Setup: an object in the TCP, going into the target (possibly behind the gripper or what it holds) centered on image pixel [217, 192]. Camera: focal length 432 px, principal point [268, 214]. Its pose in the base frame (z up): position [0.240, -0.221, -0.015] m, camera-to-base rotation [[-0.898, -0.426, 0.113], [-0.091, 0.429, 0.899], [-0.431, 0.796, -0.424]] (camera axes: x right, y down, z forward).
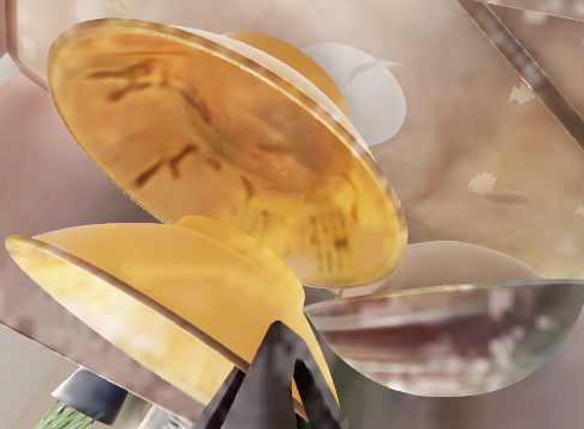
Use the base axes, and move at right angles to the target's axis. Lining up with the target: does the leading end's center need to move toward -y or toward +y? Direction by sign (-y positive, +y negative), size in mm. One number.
4.4

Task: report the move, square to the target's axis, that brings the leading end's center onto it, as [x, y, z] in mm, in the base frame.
[28.7, -4.4, 0.0]

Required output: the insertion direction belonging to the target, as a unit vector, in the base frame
[0.00, 0.00, -1.00]

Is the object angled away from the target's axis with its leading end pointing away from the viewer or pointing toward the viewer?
Away

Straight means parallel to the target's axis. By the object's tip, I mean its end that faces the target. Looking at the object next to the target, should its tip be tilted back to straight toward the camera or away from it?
Its tip should be tilted back toward the camera.

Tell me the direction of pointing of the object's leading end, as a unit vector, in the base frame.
[-0.07, 0.07, -0.99]

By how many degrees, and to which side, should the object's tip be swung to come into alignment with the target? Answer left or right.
5 degrees, left

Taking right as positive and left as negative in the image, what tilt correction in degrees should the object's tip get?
-5°
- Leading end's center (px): [238, 265]
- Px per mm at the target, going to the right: 1.8
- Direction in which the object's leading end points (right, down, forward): [0.49, -0.73, 0.48]
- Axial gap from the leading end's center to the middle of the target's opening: 30.6 mm
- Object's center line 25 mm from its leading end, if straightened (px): [215, 308]
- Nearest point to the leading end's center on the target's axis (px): [189, 238]
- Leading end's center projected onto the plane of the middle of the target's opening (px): [264, 218]
